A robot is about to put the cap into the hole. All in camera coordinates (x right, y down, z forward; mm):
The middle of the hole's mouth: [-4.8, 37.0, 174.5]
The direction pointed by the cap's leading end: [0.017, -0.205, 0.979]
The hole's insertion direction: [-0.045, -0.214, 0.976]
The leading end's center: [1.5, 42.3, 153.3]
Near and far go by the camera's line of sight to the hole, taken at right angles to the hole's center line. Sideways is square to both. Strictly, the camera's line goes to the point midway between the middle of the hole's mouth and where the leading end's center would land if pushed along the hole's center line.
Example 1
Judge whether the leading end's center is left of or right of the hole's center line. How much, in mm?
5 mm right

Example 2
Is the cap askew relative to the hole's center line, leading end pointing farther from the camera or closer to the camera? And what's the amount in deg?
0.7 degrees farther

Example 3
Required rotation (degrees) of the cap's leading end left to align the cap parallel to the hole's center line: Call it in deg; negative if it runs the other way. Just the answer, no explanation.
3.5

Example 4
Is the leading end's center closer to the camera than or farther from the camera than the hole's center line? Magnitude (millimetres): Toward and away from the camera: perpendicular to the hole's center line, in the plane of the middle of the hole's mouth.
1 mm farther
